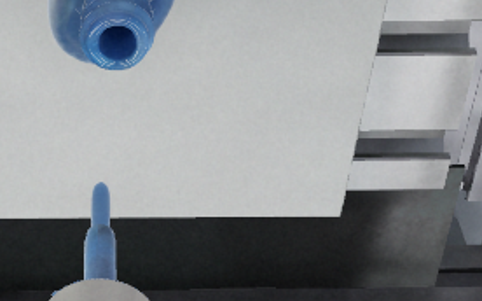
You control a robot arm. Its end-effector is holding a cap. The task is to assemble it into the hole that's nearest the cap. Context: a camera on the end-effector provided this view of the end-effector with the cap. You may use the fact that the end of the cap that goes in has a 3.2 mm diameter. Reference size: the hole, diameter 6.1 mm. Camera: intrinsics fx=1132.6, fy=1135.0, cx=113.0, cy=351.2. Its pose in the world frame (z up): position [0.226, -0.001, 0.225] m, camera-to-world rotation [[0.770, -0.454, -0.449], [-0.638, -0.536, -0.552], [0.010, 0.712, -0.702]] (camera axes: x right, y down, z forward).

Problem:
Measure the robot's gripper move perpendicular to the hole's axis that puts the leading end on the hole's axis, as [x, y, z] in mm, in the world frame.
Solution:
[12.0, 9.9, 0.0]
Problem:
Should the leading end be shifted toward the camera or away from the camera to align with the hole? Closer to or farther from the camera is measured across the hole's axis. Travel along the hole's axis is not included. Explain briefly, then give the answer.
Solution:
Leading end at (100, 185), hole at (117, 43)
Gap along the axis ≈ 18.5 mm
Pushed straight in, it lands at (100, 121)
Its miss has a component of 77.5 px away from the camera
Scale that way ≈ 5.06 px/mm
Offset = 77.5 / 5.06 = 15.3 mm
=> toward
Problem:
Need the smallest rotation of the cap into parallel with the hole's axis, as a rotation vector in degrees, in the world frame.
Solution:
[2, -1, 0]
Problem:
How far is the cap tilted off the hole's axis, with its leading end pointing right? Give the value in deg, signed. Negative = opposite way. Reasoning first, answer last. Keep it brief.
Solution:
Leading end at (100, 185)
20 mm back along its center line: (100, 260)
If it were straight, that would be at (101, 264)
The difference has a component of 1.0 px left
At about 6.54 px/mm, that's 1.0 / 6.54 = 0.2 mm
Its tail end leans asin(0.2 / 20) = 1° that way, so its leading end points right
=> 1
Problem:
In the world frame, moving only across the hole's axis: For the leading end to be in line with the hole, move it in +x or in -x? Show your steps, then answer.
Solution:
Move right ≈ 3.0 mm, along [0.77, -0.63, 0.00]
Move away from the camera ≈ -15.3 mm, along [-0.63, -0.77, 0.00]
x: 3.0 × 0.77 + -15.3 × -0.63 = 11.9 mm
=> +x
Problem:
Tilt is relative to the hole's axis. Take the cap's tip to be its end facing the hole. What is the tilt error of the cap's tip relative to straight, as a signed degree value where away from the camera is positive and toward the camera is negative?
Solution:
+2°
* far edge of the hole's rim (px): (117, 60)
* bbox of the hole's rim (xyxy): [99, 26, 135, 60]
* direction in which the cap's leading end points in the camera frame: [0.00, -0.68, 0.73]
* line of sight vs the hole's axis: 30 deg
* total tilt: 2 deg
